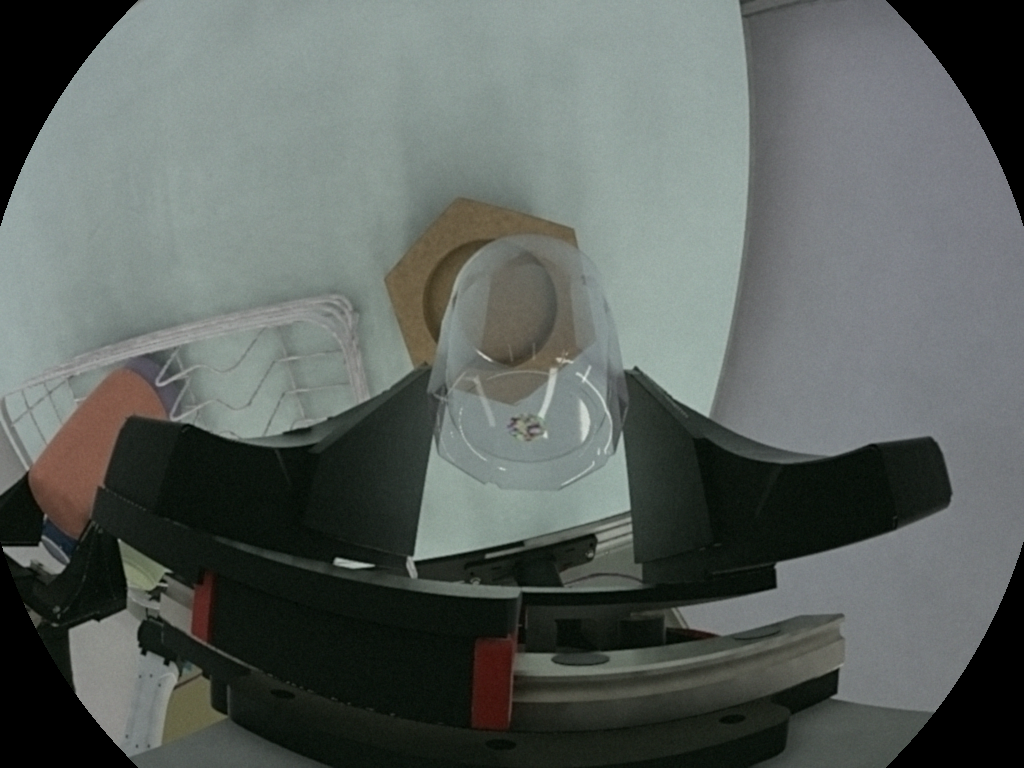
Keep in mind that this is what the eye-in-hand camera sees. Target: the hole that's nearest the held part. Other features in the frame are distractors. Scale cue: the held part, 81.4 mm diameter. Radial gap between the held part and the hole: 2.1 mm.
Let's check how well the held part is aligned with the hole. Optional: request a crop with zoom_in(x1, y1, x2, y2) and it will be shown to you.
zoom_in(300, 150, 690, 540)
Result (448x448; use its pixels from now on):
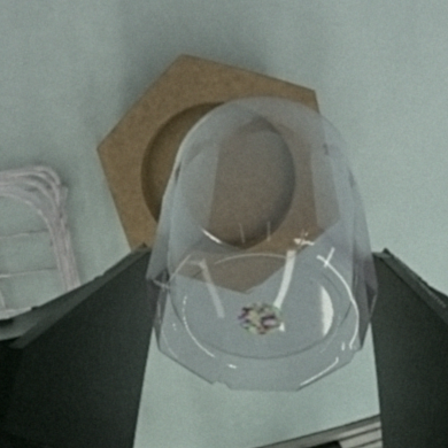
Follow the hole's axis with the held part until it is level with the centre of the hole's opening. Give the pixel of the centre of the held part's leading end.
(266, 167)
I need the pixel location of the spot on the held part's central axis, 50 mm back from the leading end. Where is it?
(262, 244)
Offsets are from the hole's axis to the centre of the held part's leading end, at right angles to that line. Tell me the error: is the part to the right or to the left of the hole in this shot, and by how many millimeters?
To the right, 27.1 millimeters
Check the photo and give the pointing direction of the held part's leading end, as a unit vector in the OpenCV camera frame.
[0.06, -0.61, 0.79]
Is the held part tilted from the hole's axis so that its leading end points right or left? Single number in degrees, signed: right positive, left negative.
-1.4
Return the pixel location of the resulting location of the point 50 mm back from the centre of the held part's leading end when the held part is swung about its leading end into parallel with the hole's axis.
(258, 215)
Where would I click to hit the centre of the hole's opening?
(216, 180)
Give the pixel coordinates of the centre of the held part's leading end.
(264, 182)
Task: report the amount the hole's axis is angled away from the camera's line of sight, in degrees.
15.5°
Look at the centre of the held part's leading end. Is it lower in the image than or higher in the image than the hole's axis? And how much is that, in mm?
higher, 7.9 mm
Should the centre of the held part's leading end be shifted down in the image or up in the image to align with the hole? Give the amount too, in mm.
down, 7.9 mm
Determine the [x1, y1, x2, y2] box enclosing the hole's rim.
[140, 101, 295, 253]
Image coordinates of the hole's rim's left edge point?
(140, 181)
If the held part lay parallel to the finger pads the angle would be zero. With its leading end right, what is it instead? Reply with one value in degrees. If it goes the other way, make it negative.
0.1
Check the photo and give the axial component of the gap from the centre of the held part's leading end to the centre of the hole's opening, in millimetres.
34.6 mm
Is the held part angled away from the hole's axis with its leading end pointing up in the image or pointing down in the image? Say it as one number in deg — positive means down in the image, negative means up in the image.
-12.7
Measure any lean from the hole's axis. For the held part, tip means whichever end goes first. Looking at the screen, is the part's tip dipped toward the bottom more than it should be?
No
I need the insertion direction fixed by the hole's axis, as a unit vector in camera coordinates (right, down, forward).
[0.08, -0.42, 0.90]
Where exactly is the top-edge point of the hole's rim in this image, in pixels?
(215, 101)
